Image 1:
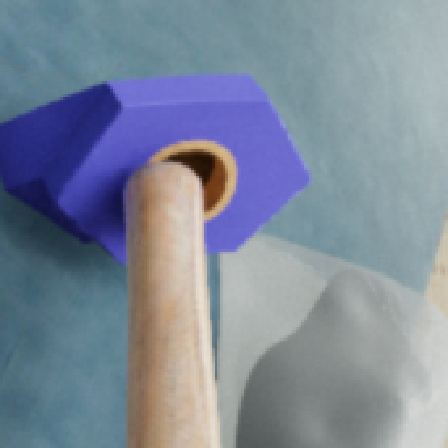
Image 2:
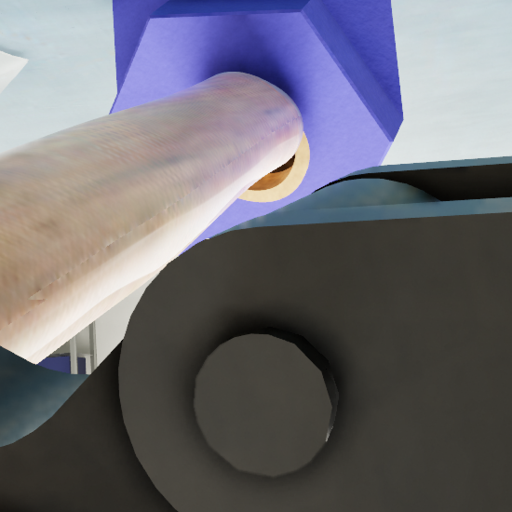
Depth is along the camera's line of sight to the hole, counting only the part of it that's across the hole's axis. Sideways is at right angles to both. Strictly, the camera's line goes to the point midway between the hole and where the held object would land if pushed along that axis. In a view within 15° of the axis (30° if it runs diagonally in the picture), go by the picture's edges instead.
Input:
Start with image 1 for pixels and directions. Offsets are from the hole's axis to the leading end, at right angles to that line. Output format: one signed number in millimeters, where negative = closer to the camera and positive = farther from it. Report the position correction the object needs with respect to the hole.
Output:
3
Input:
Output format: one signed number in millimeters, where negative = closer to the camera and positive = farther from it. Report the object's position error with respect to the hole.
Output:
-3
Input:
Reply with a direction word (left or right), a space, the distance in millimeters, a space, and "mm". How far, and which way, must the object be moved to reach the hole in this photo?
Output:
right 7 mm
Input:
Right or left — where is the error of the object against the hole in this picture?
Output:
Left
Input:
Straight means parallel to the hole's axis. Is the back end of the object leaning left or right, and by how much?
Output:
Left, 14°
